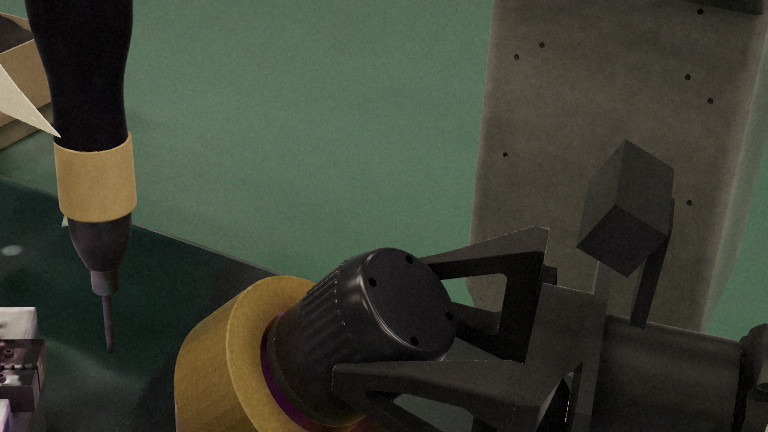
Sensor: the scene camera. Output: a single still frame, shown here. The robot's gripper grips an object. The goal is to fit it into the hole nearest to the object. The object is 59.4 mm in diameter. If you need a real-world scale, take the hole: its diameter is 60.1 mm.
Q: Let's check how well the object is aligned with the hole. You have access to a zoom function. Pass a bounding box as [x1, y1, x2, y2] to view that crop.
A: [180, 172, 440, 432]
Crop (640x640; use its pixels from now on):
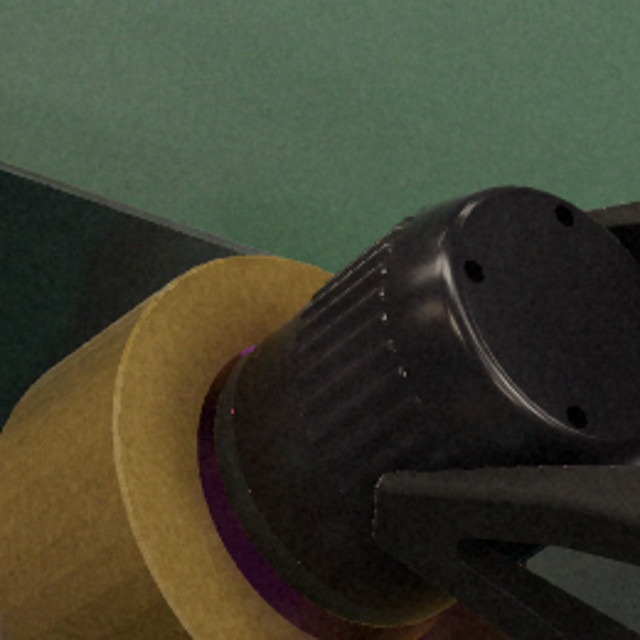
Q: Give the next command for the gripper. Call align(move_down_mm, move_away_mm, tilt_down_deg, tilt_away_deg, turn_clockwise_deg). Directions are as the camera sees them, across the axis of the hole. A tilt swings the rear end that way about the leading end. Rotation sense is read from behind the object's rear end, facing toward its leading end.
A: align(0.6, -1.2, 3, 1, 0)
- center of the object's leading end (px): x=342, y=482
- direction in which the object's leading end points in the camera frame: [-0.62, 0.51, 0.59]
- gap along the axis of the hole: 2.2 mm
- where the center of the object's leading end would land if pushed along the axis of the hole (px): x=334, y=487
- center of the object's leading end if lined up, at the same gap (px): x=340, y=487
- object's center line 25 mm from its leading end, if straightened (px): x=433, y=426
